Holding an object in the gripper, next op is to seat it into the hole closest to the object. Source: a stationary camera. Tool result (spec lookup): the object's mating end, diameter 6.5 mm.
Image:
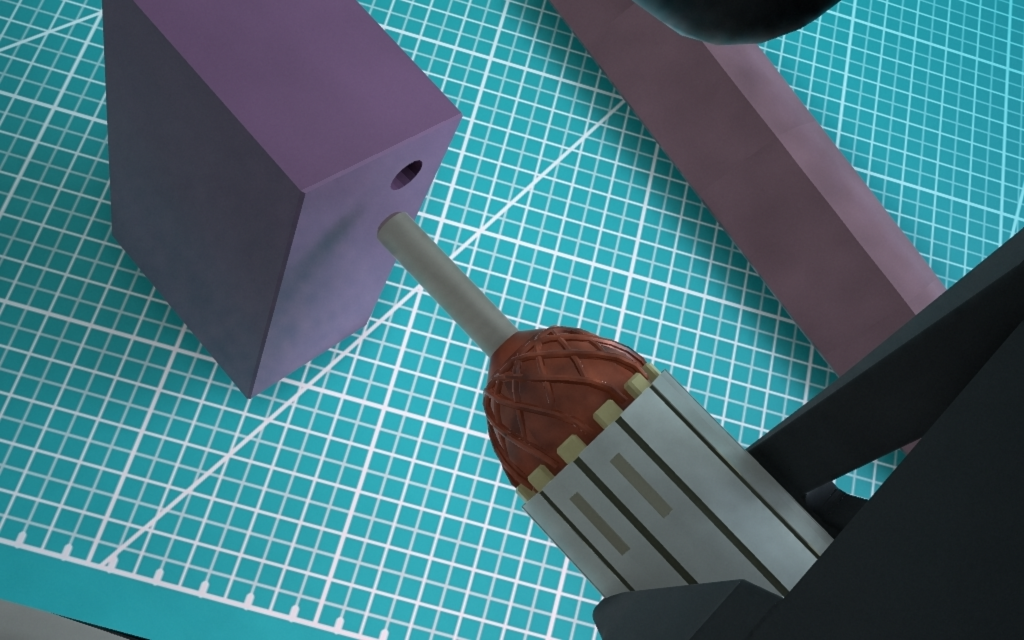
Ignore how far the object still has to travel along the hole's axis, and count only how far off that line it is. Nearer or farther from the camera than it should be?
nearer
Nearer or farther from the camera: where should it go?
farther
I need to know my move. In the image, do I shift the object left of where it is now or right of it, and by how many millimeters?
Right of it, 7.7 mm
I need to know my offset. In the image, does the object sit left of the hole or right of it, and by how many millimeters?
Left of it, 7.7 mm
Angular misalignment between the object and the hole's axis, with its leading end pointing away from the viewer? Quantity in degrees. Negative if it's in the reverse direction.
0
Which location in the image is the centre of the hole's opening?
[406, 175]
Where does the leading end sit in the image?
[388, 222]
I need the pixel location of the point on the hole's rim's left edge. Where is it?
[391, 189]
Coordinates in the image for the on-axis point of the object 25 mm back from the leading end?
[490, 329]
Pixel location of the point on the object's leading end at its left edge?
[374, 236]
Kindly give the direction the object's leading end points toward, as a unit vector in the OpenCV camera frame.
[-0.68, -0.71, 0.15]
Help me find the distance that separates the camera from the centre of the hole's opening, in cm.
14.8 cm
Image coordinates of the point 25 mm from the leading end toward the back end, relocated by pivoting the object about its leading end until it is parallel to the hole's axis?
[487, 332]
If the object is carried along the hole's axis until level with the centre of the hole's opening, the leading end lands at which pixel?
[366, 198]
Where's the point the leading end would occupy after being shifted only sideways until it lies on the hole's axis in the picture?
[428, 199]
